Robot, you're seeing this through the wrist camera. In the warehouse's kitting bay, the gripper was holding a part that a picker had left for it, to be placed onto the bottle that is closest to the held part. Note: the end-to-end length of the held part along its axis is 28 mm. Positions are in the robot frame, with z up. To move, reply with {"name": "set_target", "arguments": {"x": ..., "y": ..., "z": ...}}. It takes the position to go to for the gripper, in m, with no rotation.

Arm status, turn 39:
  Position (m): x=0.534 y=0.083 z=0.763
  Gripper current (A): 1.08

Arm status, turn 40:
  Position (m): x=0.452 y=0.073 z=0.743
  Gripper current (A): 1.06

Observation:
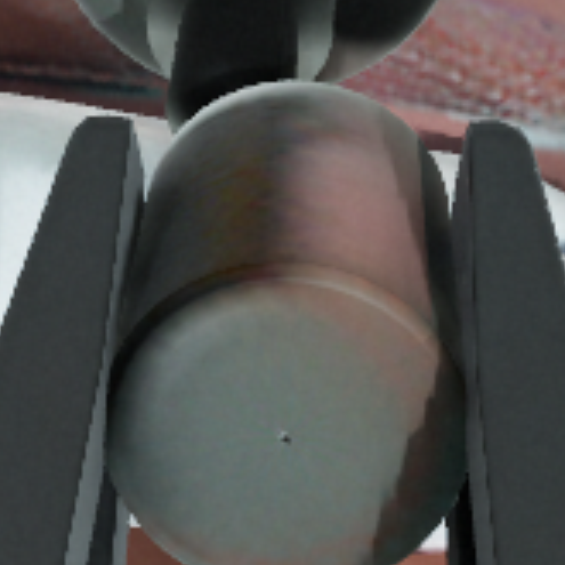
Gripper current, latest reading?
1.06 A
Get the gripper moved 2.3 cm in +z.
{"name": "set_target", "arguments": {"x": 0.452, "y": 0.073, "z": 0.766}}
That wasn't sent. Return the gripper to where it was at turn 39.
{"name": "set_target", "arguments": {"x": 0.534, "y": 0.083, "z": 0.763}}
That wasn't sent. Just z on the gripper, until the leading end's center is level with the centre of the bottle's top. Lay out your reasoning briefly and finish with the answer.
Now at x=0.452 y=0.073 z=0.743
Move by x=0.000 y=0.000 z=-0.005
x: 0.452 + 0.000 = 0.452
y: 0.073 + 0.000 = 0.073
z: 0.743 - 0.005 = 0.738
=> {"name": "set_target", "arguments": {"x": 0.452, "y": 0.073, "z": 0.738}}
